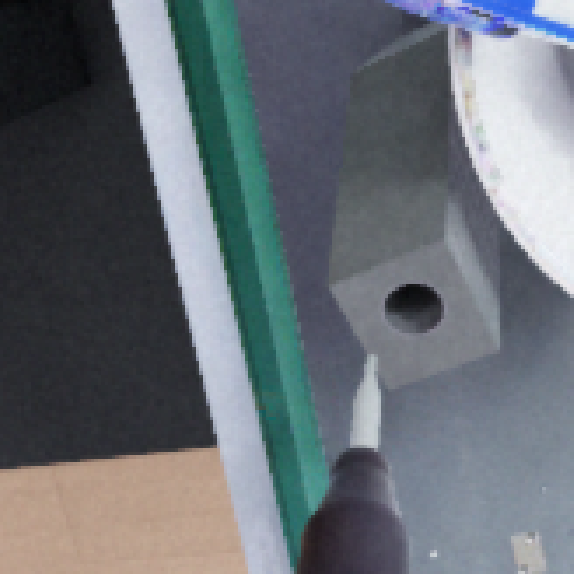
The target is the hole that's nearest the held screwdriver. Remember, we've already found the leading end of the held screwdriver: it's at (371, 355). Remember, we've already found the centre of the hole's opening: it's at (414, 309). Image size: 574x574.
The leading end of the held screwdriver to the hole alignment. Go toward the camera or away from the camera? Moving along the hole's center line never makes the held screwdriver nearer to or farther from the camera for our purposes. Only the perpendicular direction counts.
Toward
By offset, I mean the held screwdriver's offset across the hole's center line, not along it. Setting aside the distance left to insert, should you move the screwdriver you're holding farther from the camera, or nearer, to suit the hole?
Nearer
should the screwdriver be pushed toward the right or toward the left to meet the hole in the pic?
toward the right
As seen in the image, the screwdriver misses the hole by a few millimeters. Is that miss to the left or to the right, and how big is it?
To the left, 5.5 mm
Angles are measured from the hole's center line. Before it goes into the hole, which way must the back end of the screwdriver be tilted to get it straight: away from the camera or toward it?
The back end must be tilted 15° away from the camera.
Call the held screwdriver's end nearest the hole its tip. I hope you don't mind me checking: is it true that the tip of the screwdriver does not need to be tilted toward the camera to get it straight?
No
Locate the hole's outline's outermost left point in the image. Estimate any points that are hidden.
(384, 307)
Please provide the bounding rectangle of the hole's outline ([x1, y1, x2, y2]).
[384, 283, 444, 334]
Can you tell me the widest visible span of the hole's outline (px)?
60 px
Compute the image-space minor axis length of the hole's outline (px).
51 px
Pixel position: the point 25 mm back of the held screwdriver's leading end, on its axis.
(365, 434)
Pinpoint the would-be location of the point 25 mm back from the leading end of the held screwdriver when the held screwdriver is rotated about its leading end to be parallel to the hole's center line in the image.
(362, 478)
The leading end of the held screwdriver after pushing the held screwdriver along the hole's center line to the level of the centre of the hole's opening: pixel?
(374, 323)
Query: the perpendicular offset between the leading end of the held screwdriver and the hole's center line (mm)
6.2 mm
